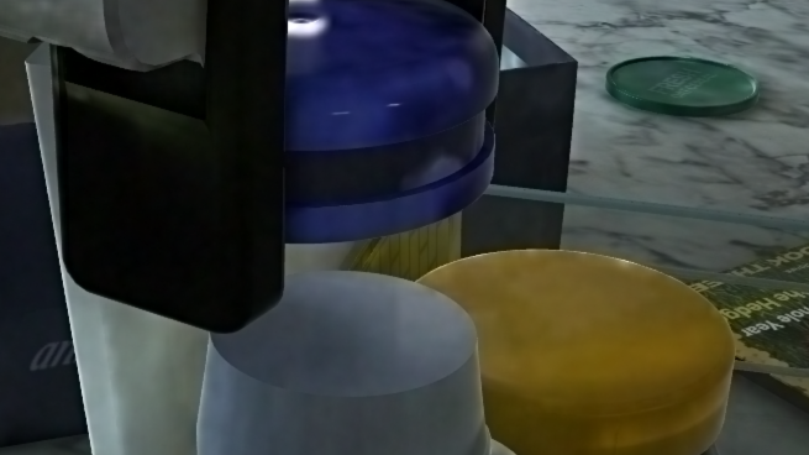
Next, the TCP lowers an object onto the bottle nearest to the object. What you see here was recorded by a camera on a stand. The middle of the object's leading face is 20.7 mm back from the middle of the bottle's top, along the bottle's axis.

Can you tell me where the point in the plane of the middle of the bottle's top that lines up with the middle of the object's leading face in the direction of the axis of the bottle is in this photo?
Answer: (301, 338)
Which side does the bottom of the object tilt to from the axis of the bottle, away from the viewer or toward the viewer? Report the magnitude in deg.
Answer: 1° toward
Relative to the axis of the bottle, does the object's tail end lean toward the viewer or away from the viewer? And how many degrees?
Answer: 1° away
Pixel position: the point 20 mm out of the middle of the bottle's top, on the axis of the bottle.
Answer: (346, 162)
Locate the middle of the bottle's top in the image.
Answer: (343, 327)
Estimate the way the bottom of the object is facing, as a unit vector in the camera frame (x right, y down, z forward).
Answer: [-0.01, 0.87, 0.49]
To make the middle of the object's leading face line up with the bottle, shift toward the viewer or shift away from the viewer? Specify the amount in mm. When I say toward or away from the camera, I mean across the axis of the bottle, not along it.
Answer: 2.8 mm away
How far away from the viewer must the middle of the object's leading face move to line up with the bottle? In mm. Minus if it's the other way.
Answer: 2.8
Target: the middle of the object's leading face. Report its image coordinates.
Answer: (301, 165)
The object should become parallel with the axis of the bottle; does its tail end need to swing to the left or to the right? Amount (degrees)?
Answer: 1° right
